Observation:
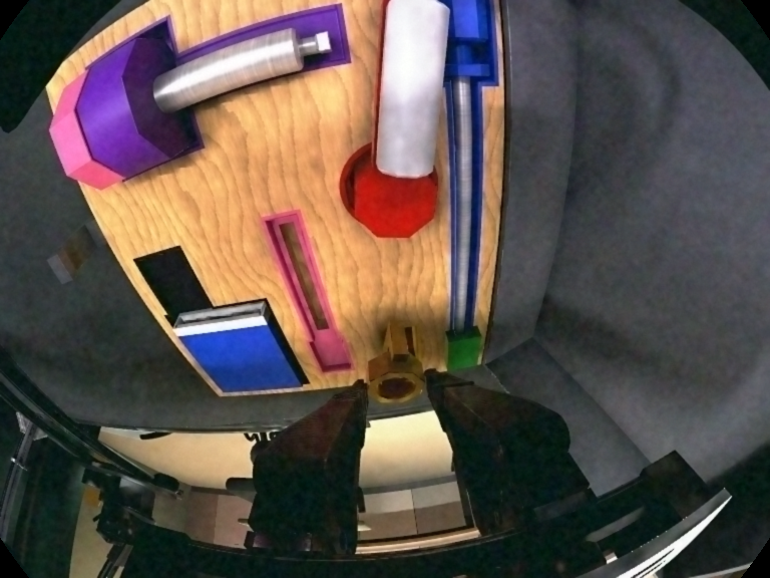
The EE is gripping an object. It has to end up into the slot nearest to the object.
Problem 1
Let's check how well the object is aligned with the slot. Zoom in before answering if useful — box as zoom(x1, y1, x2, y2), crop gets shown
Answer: zoom(320, 260, 450, 390)
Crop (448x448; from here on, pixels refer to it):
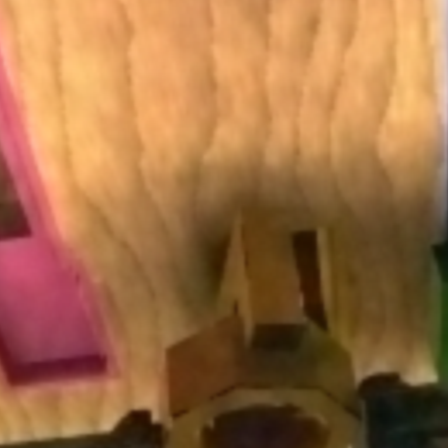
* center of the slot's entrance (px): (306, 314)
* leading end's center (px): (242, 289)
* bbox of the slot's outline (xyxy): [265, 228, 341, 386]
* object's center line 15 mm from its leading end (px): (252, 367)
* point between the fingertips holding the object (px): (259, 416)
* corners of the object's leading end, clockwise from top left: (238, 203), (286, 205), (246, 361), (204, 360)
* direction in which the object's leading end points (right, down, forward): [-0.08, -0.63, 0.78]
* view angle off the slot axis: 52 degrees
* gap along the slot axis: 1 mm
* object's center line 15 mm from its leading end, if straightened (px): (253, 368)
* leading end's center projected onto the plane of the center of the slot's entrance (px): (242, 284)

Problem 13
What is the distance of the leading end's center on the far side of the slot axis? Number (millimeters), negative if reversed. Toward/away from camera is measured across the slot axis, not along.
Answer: -10

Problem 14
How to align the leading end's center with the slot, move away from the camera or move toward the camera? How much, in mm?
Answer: away, 10 mm

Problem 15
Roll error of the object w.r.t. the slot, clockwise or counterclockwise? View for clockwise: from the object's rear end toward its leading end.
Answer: clockwise

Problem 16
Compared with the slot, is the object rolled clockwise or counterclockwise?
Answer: clockwise

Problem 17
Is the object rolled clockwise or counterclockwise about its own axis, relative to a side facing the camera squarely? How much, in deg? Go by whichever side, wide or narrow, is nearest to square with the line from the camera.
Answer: clockwise, 13 degrees
